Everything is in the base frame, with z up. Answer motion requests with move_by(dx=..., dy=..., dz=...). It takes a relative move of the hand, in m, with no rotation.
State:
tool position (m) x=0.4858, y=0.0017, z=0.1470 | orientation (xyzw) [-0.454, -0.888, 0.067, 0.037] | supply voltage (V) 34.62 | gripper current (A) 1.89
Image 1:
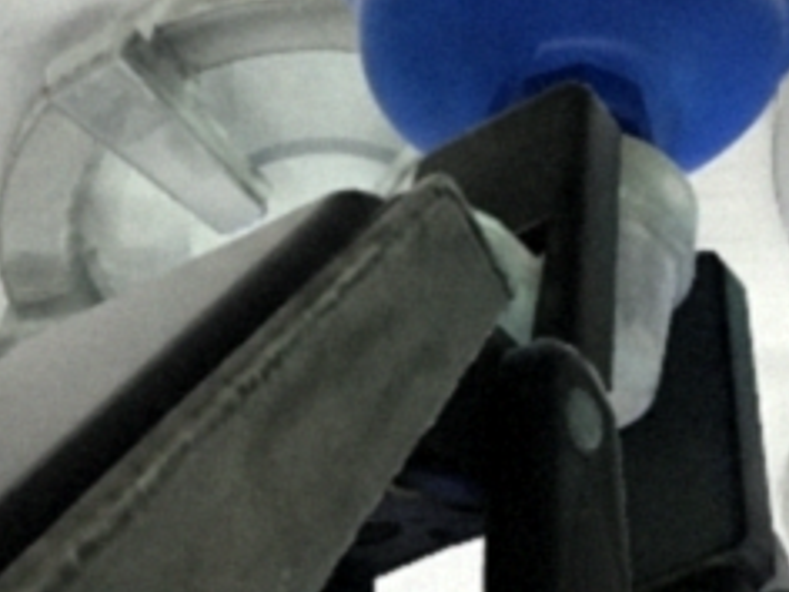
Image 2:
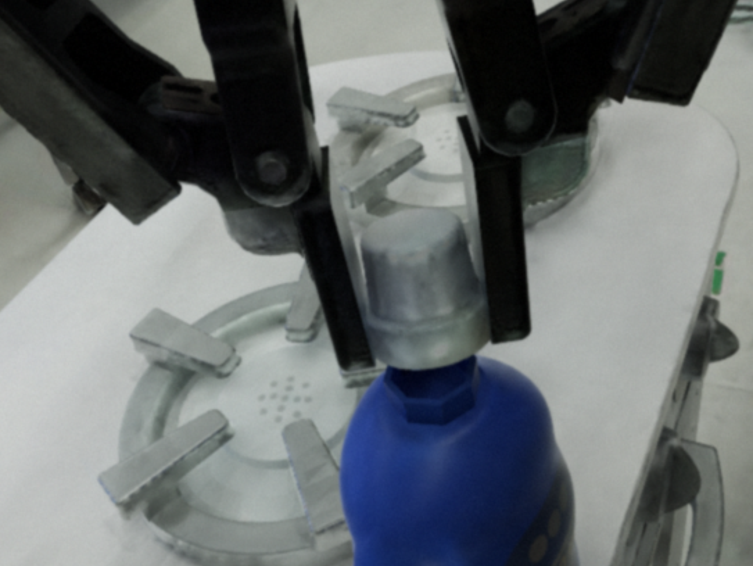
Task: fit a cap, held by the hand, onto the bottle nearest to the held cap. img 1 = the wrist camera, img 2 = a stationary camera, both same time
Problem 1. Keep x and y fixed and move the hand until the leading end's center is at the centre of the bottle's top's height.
move_by(dx=0.0000, dy=0.0000, dz=-0.0102)
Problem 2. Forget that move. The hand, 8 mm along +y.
move_by(dx=0.0000, dy=0.0080, dz=0.0000)
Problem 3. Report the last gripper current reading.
1.89 A
